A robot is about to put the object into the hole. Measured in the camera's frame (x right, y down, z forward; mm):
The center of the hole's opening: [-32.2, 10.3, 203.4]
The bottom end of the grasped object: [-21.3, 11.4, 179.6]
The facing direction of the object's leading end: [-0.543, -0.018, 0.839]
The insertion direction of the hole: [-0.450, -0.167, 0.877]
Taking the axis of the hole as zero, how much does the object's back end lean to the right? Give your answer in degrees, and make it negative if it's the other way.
6

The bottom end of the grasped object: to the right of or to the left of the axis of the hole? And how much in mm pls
Left, 0.9 mm

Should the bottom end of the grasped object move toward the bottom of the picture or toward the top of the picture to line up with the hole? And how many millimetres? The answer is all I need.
Down, 3.3 mm

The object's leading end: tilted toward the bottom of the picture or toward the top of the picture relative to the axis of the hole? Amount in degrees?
Down, 8 degrees
